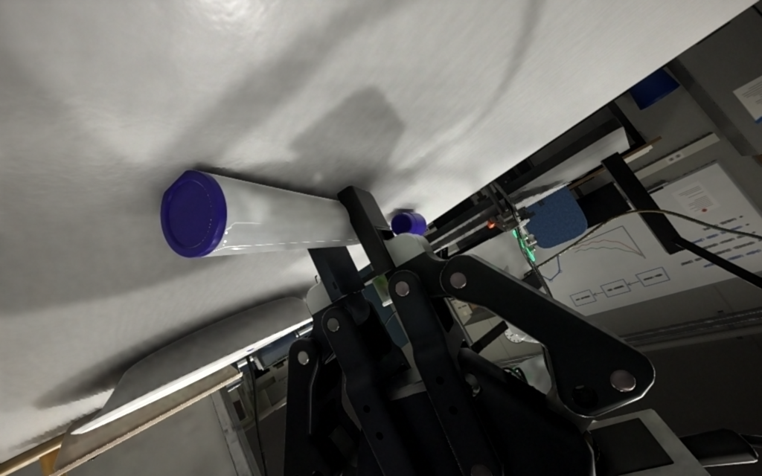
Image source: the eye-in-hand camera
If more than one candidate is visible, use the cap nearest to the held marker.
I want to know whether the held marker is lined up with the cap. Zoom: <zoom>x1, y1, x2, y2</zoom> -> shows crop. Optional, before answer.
<zoom>340, 180, 440, 280</zoom>
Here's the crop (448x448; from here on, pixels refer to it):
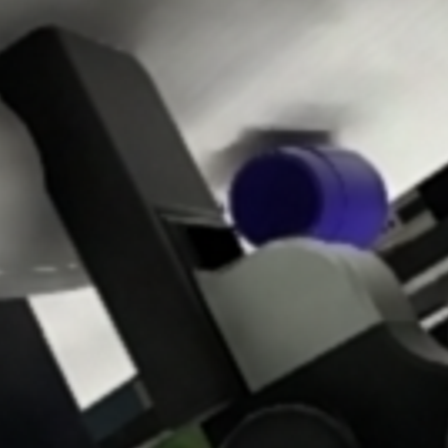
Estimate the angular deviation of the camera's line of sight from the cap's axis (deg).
19°
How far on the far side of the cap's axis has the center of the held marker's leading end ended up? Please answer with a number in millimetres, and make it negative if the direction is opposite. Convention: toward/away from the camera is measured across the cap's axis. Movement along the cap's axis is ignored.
2.8
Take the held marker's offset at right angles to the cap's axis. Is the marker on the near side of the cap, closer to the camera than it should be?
No
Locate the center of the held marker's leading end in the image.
(216, 215)
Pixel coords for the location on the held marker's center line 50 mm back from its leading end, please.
(27, 203)
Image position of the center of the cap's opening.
(274, 202)
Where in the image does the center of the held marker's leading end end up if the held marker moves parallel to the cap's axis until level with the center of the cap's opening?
(255, 215)
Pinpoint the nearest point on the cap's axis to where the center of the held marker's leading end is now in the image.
(236, 200)
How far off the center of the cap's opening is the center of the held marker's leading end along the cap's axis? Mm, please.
15.0 mm
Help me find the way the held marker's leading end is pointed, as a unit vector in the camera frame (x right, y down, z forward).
[0.38, -0.01, 0.92]
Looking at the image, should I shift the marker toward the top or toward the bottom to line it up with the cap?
Shift it toward the top of the image.
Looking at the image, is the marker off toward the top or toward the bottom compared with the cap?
It's off toward the bottom of the image.
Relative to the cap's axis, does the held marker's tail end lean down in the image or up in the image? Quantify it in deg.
Up, 1°
